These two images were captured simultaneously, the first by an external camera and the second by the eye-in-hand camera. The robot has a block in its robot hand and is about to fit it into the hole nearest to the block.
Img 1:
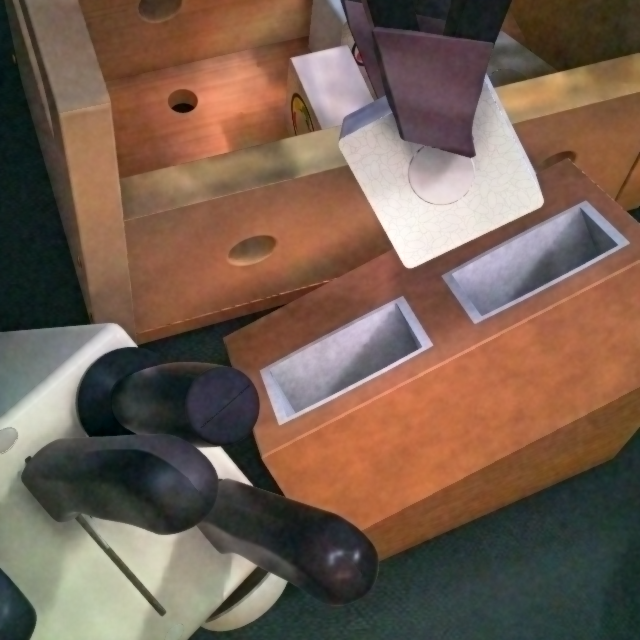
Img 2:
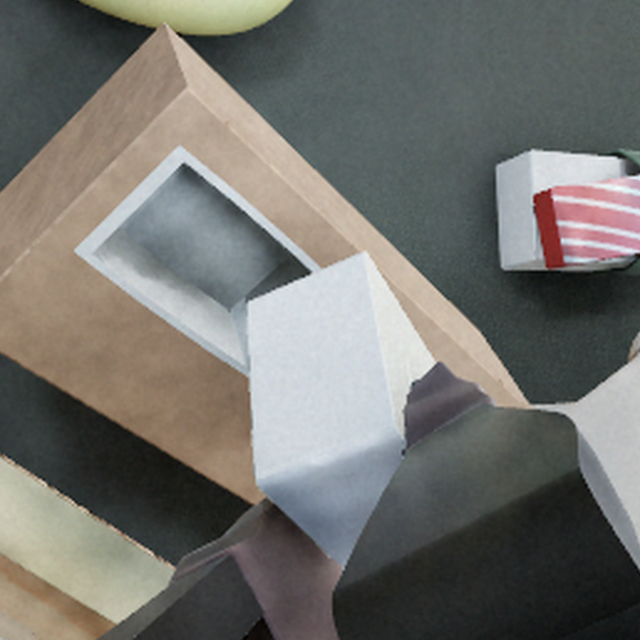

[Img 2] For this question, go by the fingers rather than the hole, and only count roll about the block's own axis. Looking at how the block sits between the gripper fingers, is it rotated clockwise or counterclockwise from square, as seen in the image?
Clockwise
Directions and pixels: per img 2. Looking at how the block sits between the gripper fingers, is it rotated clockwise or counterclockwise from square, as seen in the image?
Clockwise
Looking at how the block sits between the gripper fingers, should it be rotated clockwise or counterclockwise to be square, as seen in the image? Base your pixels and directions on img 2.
Counterclockwise
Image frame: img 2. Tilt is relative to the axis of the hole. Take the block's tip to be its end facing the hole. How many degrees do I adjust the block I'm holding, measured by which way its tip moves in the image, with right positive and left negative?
-11°
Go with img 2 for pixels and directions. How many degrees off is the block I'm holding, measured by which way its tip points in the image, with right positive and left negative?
11°
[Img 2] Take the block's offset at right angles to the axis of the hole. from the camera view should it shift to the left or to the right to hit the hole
to the left
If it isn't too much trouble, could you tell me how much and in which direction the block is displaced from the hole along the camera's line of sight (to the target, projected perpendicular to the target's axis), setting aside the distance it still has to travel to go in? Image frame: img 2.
5.8 mm away from the camera
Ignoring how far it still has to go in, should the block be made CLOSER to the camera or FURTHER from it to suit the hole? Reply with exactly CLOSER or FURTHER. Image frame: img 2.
CLOSER
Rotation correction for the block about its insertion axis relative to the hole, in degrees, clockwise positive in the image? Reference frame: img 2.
-13
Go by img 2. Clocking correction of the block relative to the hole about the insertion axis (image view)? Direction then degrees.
CCW 13 deg
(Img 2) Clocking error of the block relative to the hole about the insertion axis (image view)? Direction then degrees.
CW 13 deg
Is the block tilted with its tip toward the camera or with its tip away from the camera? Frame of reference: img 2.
It's tilted 8° with its tip toward the camera.
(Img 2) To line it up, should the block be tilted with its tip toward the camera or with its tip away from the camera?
Tilt it 8° with its tip away from the camera.
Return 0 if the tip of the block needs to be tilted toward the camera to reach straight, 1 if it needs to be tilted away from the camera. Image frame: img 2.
1
